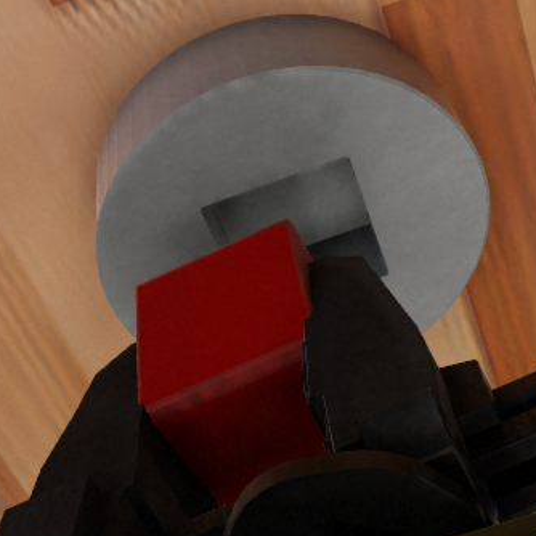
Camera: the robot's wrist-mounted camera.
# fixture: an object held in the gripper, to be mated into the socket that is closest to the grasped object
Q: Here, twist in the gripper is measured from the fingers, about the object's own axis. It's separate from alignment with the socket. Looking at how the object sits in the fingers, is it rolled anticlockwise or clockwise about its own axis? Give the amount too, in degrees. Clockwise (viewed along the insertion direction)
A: 1 deg clockwise

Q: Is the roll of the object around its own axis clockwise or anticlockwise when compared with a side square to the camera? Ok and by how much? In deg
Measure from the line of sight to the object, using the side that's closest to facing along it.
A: 17 deg anticlockwise

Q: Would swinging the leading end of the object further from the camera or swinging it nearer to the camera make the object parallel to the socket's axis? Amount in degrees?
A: 1 deg further

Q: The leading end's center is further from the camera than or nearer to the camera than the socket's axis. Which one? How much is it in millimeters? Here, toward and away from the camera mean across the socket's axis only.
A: 11.5 mm nearer

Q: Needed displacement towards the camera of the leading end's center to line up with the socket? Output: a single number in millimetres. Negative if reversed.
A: -11.5

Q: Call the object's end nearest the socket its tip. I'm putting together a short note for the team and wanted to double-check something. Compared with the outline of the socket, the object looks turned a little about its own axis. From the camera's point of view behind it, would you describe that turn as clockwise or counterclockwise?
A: Counterclockwise

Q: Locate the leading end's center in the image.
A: (247, 306)

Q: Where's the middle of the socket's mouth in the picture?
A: (298, 242)

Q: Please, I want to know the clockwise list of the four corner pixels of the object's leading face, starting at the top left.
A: (133, 281), (287, 212), (353, 329), (210, 391)

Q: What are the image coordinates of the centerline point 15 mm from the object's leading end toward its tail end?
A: (258, 372)

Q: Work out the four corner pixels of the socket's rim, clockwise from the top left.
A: (199, 208), (348, 155), (389, 274), (252, 323)

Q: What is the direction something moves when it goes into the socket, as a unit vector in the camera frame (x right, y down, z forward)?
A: [-0.15, -0.45, 0.88]

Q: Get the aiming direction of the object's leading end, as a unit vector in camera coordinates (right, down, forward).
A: [-0.14, -0.47, 0.87]

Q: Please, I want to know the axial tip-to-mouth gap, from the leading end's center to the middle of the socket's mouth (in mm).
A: 27.0

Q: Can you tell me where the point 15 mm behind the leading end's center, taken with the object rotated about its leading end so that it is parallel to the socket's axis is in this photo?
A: (258, 371)

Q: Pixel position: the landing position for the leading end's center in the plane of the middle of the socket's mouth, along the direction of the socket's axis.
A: (230, 211)
